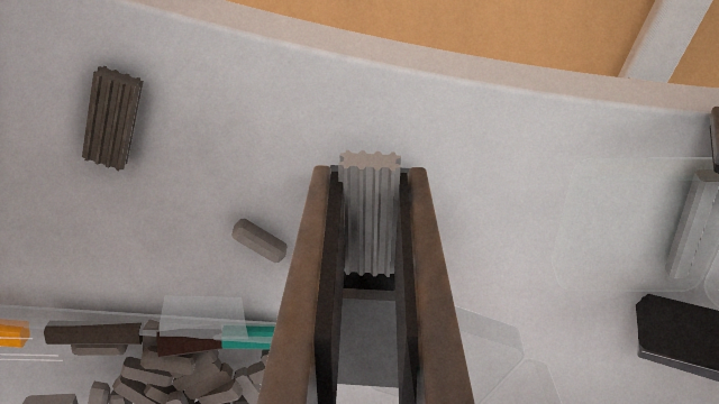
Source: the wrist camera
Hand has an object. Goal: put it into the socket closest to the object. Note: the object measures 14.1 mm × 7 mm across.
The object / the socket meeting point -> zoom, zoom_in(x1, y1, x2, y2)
zoom_in(200, 110, 480, 390)
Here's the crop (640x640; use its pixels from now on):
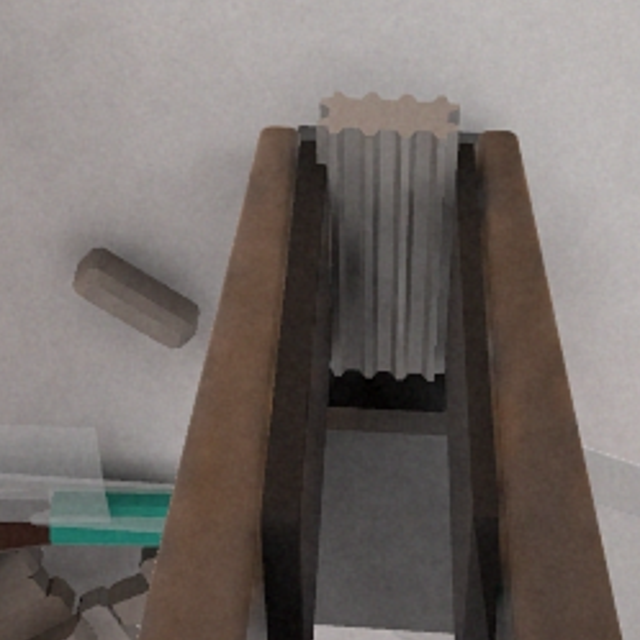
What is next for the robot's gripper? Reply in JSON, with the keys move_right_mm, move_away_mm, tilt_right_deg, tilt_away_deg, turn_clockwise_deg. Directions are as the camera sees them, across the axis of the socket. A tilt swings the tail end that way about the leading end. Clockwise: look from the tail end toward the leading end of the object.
{"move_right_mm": 0.1, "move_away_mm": 3.4, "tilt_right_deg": -1, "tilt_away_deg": 4, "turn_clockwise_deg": 1}
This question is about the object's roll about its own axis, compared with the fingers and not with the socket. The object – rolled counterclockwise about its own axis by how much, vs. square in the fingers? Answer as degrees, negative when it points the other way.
-3
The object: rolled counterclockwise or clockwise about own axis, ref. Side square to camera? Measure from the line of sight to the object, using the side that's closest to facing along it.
clockwise
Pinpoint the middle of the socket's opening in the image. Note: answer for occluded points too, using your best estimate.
(386, 380)
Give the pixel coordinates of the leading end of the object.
(384, 356)
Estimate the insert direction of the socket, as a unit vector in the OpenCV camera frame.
[0.01, 0.79, 0.61]
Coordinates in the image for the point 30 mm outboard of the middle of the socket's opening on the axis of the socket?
(385, 183)
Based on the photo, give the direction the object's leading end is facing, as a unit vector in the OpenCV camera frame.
[0.00, 0.74, 0.67]
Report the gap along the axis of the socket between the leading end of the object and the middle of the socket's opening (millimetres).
7
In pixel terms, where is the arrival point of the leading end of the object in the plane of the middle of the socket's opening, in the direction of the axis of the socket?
(385, 400)
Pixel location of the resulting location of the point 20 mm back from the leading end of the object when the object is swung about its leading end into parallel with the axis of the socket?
(384, 222)
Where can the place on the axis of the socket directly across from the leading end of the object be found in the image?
(385, 336)
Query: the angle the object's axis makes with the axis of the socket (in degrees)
4
